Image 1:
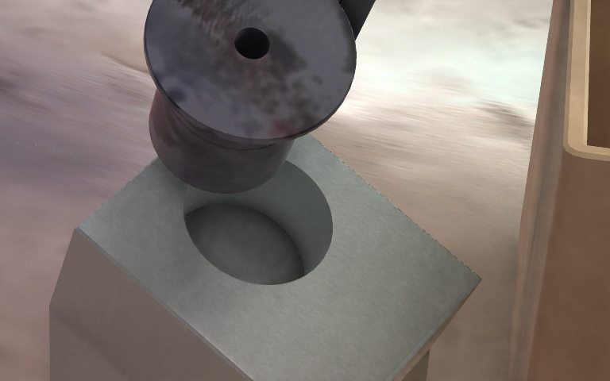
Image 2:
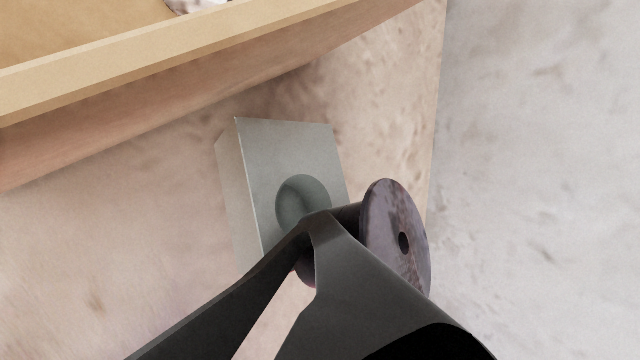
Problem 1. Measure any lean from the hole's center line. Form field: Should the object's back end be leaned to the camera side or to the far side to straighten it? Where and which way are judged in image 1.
The back end should be leaned 7.4° to the far side.
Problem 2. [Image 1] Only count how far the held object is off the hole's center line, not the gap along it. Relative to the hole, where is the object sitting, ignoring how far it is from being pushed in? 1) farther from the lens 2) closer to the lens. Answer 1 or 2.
1
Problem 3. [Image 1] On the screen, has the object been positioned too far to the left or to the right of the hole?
It has been positioned too far to the left.
